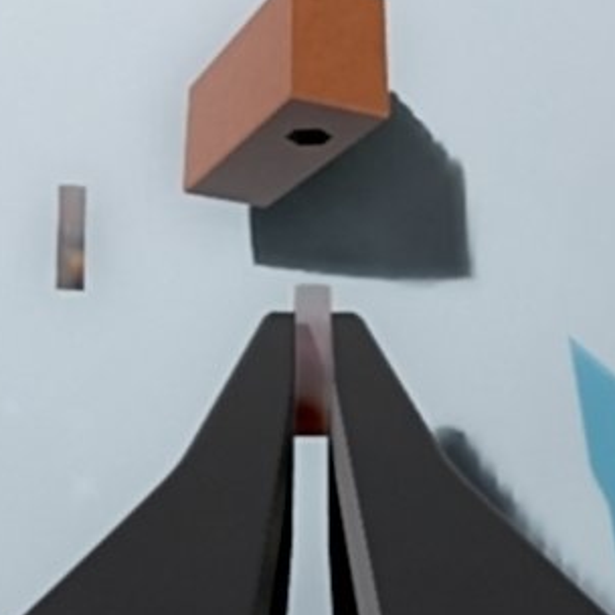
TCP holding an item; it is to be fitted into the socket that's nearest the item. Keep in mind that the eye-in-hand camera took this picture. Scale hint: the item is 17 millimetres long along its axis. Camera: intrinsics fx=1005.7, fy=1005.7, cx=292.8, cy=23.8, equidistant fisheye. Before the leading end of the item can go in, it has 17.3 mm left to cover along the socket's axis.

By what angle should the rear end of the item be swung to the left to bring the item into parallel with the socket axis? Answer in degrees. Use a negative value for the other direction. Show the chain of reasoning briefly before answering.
Leading end at (312, 286)
10 mm back along its center line: (311, 375)
If it were straight, that would be at (311, 374)
The difference has a component of 0.0 px to the left
At about 9.19 px/mm, that's 0.0 / 9.19 = 0.0 mm
Its rear end leans asin(0.0 / 10) = 0° that way
Answer: 0

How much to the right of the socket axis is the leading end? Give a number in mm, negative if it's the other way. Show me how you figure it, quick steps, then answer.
Leading end at (312, 286), socket at (309, 137)
Gap along the axis ≈ 17.3 mm
Pushed straight in, it lands at (313, 145)
Its miss has a component of 4.3 px to the right
Scale that way ≈ 8.56 px/mm
Offset = 4.3 / 8.56 = 0.5 mm
Answer: 0.5

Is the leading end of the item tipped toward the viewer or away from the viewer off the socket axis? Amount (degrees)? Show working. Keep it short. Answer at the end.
Leading end at (312, 286)
10 mm back along its center line: (311, 375)
If it were straight, that would be at (311, 374)
The difference has a component of 1.6 px away from the viewer
At about 1.53 px/mm, that's 1.6 / 1.53 = 1.0 mm
Its rear end leans asin(1.0 / 10) = 6° that way, so its leading end points toward the viewer
Answer: toward, 6 deg

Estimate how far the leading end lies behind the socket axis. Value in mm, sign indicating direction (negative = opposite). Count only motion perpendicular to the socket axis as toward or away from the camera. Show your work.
Leading end at (312, 286), socket at (309, 137)
Gap along the axis ≈ 17.3 mm
Pushed straight in, it lands at (313, 145)
Its miss has a component of 7.7 px away from the viewer
Scale that way ≈ 3.35 px/mm
Offset = 7.7 / 3.35 = 2.3 mm
Answer: 2.3
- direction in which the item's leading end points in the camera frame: [0.01, -0.92, 0.40]
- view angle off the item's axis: 81 deg
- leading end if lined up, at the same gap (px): (308, 281)
